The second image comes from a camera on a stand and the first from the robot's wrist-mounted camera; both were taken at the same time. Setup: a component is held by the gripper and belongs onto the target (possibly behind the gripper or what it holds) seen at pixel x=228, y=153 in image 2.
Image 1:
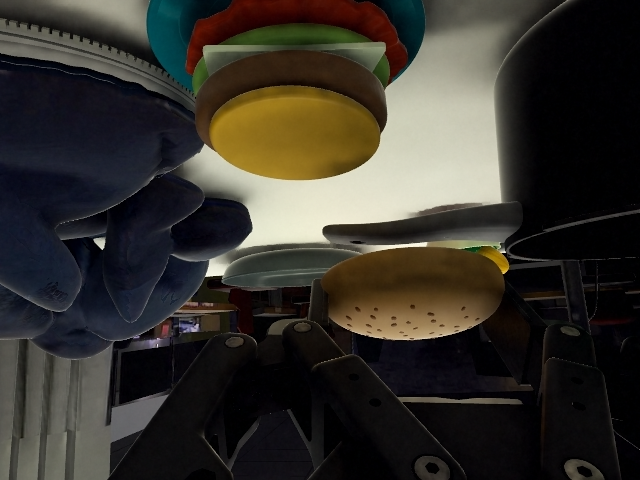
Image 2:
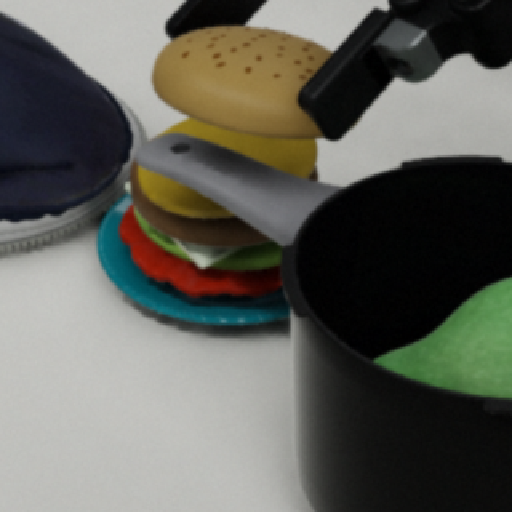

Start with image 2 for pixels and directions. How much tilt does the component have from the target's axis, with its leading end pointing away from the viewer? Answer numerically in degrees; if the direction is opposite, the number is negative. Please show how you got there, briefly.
Leading end at (255, 101)
20 mm back along its center line: (266, 41)
If it were straight, that would be at (256, 45)
The difference has a component of 6.2 px away from the viewer
At about 1.55 px/mm, that's 6.2 / 1.55 = 4.0 mm
Its rear end leans asin(4.0 / 20) = 12° that way, so its leading end points toward the viewer
Final answer: -12
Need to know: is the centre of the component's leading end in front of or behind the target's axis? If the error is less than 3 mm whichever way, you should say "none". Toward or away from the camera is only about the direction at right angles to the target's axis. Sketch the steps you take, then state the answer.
Image 2: leading end at (255, 101), target at (228, 153)
Image 1: leading end at (407, 280), target at (297, 149)
Let g be the gap along the axis, d the offset away from image 2's camera, and s the offset to the right in image 2
s ≈ 9.0 mm
In image 2 it looks 16.8 mm out along the axis: 0.84 g + 0.55 d - 0.01 s = 16.8
In image 1 it looks 50.9 mm out along the axis: 0.92 g - 0.23 d - 0.32 s = 50.9
Solving: g = 47.9 mm, d = -42.4 mm
Final answer: In front
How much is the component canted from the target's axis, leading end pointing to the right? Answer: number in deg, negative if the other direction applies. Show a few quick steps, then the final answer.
Leading end at (255, 101)
20 mm back along its center line: (266, 41)
If it were straight, that would be at (256, 45)
The difference has a component of 9.9 px to the right
At about 3.22 px/mm, that's 9.9 / 3.22 = 3.1 mm
Its rear end leans asin(3.1 / 20) = 9° that way, so its leading end points to the left
Final answer: -9
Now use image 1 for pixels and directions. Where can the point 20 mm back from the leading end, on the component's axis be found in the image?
(411, 332)
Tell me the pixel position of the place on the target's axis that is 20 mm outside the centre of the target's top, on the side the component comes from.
(300, 202)
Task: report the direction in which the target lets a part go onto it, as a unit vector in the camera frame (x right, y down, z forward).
[-0.06, -0.98, 0.19]
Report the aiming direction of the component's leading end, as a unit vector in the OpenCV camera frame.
[0.01, -0.90, 0.43]
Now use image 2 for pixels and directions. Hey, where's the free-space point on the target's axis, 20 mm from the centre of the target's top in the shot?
(228, 106)
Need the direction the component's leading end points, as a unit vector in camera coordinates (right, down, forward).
[-0.14, 0.90, 0.41]
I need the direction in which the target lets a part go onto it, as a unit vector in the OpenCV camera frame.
[0.03, 0.82, 0.58]
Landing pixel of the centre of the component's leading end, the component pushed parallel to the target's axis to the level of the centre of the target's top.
(252, 222)
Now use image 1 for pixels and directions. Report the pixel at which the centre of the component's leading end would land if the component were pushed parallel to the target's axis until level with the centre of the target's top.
(396, 162)
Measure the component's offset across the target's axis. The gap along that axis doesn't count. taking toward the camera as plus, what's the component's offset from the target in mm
-22.8 mm
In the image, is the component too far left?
No
